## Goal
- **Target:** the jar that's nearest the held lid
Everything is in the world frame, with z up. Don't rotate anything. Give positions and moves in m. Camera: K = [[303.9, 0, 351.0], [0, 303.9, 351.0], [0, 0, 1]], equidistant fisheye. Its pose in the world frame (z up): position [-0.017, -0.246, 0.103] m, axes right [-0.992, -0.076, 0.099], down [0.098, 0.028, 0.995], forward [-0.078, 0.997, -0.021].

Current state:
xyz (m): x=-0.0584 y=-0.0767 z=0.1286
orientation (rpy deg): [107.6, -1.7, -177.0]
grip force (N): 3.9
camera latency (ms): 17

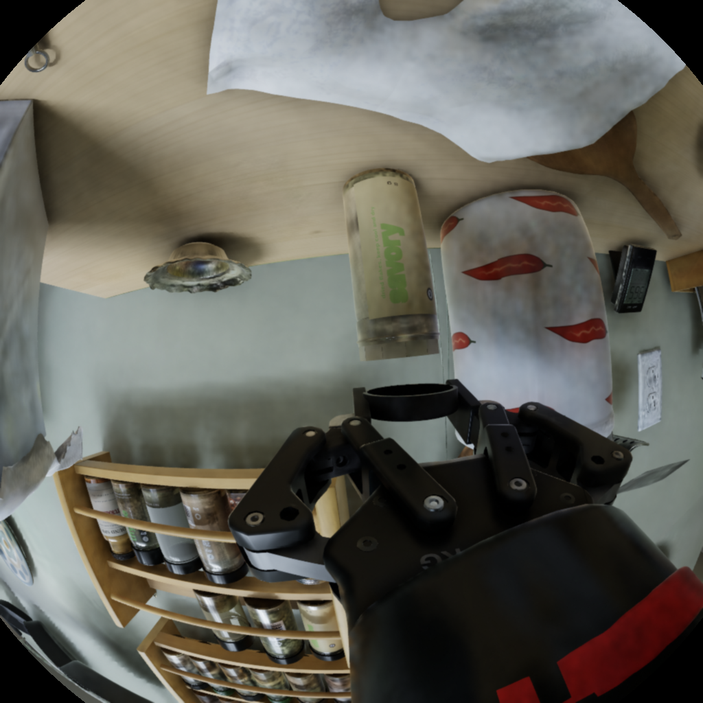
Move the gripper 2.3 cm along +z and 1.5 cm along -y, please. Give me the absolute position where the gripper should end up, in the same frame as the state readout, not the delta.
x=-0.0584 y=-0.0917 z=0.1516
